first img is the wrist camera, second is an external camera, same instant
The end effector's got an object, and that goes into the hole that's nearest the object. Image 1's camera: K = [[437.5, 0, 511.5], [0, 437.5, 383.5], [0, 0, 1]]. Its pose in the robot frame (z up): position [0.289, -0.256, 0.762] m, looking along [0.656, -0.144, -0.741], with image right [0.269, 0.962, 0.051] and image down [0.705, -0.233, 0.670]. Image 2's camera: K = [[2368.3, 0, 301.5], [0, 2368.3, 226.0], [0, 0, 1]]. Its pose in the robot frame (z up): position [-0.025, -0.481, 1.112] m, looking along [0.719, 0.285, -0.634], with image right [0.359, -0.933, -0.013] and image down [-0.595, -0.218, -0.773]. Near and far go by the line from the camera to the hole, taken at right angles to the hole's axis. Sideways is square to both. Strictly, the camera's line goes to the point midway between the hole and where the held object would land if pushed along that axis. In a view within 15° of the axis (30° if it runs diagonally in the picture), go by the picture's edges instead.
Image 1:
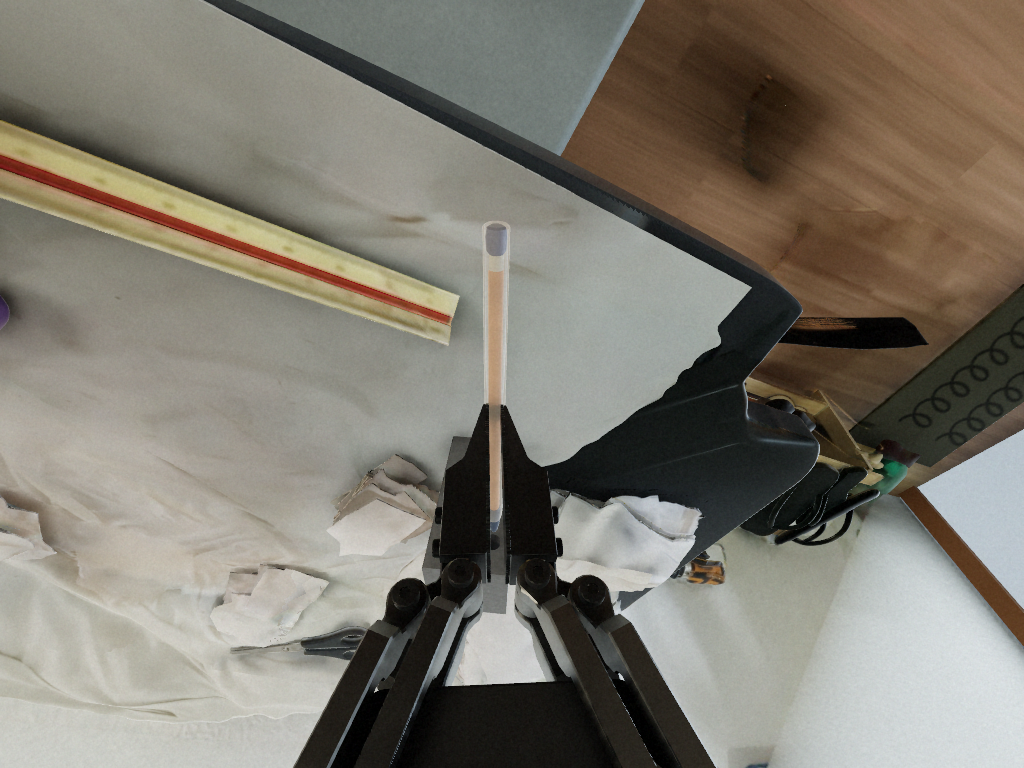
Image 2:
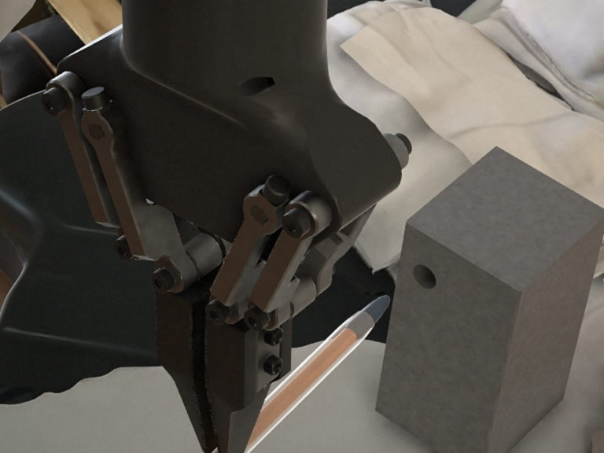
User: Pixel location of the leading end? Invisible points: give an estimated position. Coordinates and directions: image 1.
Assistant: [493, 531]
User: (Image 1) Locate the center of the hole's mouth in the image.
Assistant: [492, 542]
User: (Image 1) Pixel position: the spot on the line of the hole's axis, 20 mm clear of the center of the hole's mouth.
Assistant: [492, 521]
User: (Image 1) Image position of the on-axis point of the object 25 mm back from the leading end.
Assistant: [494, 496]
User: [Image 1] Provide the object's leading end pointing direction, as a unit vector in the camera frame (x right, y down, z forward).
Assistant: [-0.03, 0.80, 0.60]
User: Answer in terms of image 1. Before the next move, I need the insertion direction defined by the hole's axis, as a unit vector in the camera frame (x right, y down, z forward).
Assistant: [-0.04, 0.74, 0.67]
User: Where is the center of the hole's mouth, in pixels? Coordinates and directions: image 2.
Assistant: [424, 276]
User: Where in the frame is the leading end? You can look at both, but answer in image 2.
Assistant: [388, 296]
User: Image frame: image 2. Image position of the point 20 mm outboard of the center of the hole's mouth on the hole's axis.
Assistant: [384, 311]
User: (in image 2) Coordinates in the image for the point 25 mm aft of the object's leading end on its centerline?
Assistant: [336, 347]
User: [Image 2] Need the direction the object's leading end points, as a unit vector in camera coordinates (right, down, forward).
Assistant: [0.62, -0.57, 0.54]
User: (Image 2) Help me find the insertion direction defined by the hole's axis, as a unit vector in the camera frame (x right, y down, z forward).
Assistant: [0.63, -0.50, 0.60]
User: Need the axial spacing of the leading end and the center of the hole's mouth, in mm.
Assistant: 17.2
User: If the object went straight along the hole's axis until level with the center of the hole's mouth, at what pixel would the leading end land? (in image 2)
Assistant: [423, 266]
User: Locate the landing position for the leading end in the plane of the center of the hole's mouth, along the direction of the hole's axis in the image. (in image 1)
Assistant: [493, 548]
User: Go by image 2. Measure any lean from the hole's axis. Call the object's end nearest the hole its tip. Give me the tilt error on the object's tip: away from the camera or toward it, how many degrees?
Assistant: Toward the camera, 4°
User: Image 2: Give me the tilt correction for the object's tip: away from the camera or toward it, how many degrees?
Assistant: Away from the camera, 4°
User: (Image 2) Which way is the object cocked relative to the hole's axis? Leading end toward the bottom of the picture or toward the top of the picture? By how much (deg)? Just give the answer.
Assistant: 3 degrees up
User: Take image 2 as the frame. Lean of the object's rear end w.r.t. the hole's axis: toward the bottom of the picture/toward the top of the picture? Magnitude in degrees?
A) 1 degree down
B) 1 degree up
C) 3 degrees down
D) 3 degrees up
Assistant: C
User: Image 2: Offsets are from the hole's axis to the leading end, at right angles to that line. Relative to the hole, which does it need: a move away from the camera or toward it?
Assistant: away
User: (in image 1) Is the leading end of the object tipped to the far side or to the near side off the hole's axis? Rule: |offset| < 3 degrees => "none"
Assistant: near side
